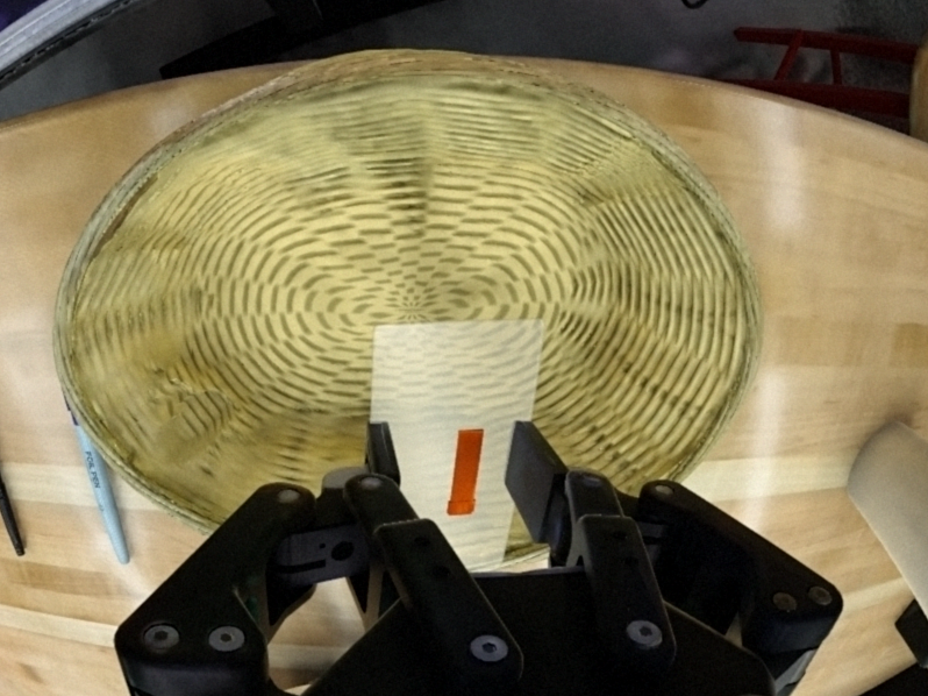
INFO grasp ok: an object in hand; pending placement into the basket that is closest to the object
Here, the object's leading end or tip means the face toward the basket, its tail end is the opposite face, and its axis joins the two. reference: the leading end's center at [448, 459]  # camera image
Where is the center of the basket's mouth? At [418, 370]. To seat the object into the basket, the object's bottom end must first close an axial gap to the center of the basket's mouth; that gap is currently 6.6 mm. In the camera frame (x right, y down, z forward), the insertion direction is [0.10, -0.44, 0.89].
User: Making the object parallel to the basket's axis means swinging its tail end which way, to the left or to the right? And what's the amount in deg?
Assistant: left, 8 deg

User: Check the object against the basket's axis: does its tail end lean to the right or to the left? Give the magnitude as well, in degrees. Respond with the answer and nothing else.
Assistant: right, 8 deg

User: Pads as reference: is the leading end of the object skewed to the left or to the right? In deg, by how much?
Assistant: Unclear from this view: probably between 33 deg left and 3 deg right. I'd look again from closer, or from another side.

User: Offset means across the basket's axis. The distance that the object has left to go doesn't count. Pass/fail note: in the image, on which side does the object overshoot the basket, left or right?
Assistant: Right

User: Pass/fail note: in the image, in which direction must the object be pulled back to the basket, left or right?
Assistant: Left

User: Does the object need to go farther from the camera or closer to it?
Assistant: Closer to the camera, by 28 mm.

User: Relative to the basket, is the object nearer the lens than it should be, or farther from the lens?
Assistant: Farther

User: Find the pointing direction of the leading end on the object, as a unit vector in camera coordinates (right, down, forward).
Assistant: [-0.02, -0.40, 0.92]

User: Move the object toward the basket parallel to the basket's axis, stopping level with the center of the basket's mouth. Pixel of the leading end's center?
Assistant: [446, 448]
